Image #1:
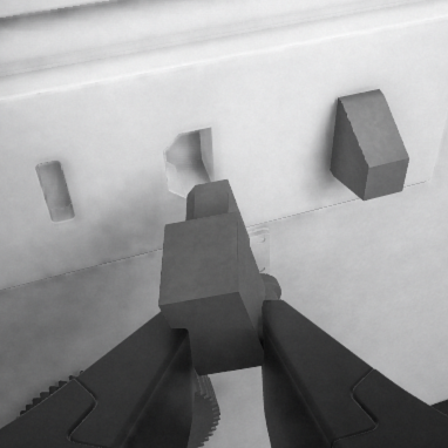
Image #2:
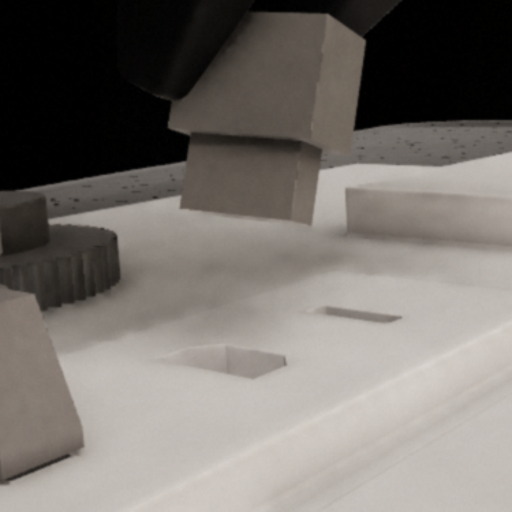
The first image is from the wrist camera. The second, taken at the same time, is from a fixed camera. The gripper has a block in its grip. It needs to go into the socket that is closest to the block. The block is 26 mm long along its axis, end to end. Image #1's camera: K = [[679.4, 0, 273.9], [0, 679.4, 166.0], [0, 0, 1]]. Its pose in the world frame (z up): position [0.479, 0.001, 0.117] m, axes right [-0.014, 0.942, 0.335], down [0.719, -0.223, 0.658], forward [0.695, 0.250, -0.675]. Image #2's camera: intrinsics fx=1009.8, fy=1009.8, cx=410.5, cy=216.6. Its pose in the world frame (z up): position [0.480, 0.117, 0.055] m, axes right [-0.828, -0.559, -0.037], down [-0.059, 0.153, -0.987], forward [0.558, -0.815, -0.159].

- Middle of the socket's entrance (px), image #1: x=191, y=166
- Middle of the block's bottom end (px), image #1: x=218, y=214
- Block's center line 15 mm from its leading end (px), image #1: x=217, y=279
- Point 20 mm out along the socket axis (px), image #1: x=218, y=235
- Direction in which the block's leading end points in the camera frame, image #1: [-0.06, -0.69, 0.72]
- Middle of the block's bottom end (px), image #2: x=249, y=218
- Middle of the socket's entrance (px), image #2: x=226, y=358
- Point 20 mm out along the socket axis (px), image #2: x=216, y=216
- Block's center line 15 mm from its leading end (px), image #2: x=265, y=106
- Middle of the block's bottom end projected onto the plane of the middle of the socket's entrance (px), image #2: x=258, y=365
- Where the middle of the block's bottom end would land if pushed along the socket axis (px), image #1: x=190, y=144
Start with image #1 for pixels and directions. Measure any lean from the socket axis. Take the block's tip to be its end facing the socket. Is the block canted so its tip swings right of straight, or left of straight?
Right
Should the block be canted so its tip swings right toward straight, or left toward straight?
Left
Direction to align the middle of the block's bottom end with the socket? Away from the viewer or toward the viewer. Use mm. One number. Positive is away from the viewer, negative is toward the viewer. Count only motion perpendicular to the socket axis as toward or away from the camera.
6
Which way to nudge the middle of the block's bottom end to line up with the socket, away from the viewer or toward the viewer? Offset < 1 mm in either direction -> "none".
Away
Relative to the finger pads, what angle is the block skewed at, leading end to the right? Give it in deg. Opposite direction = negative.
0.0
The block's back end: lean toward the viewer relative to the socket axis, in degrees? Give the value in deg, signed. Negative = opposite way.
3.9
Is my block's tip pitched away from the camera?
Yes.
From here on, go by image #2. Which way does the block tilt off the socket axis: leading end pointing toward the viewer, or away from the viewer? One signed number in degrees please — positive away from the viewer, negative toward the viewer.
-11.5
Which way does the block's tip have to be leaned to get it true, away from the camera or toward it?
Away
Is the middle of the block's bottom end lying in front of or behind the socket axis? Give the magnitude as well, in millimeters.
5 mm in front
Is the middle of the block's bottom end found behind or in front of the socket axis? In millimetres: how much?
5 mm in front
